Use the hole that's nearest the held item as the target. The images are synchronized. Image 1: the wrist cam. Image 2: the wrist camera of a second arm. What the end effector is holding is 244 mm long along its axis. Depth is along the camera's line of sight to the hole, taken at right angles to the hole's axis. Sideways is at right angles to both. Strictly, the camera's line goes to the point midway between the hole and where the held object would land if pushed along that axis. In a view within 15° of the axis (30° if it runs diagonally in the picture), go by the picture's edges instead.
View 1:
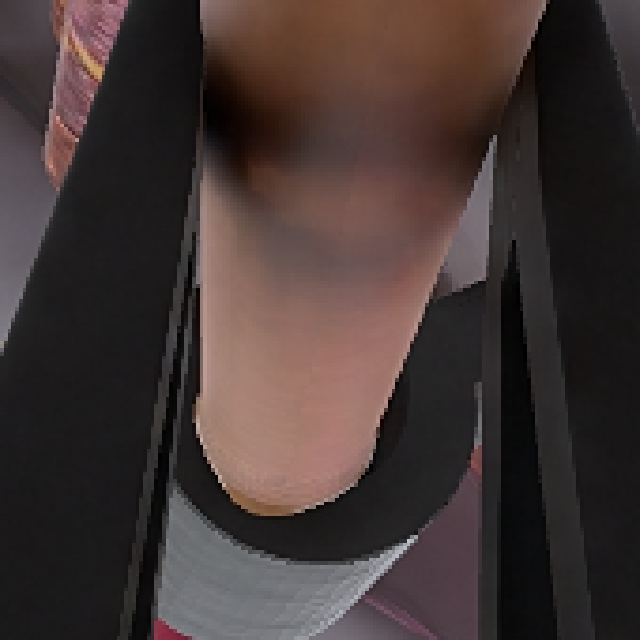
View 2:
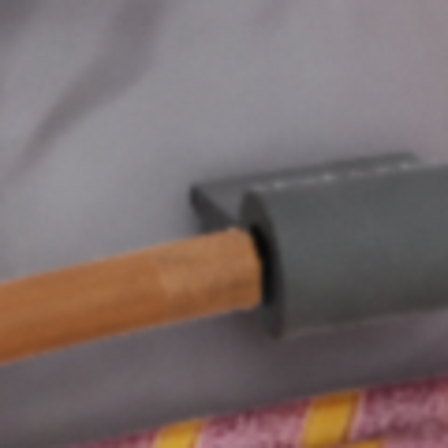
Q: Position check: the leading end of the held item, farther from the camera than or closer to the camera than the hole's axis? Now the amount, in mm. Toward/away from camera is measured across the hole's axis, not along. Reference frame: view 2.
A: Closer, 5.4 mm
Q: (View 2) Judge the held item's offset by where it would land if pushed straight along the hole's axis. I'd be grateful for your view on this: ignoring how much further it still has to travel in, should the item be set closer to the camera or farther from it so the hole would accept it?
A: farther
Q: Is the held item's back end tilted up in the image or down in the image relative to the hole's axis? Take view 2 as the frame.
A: Down
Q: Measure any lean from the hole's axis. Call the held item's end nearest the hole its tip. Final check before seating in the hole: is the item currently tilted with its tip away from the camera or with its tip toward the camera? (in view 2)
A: It is tilted with its tip 7° away from the camera.
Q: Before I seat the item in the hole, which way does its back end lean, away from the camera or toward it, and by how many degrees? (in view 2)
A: Toward the camera, by 7 degrees.
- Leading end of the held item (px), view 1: [286, 425]
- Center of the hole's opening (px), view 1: [315, 400]
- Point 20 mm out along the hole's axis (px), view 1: [346, 349]
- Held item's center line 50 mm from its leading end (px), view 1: [305, 323]
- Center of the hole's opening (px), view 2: [261, 264]
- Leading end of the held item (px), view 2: [248, 266]
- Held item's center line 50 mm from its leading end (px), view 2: [27, 317]
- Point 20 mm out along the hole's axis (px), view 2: [172, 281]
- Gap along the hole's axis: 4.2 mm
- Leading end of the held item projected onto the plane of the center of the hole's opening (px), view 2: [267, 263]
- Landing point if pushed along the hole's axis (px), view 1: [280, 435]
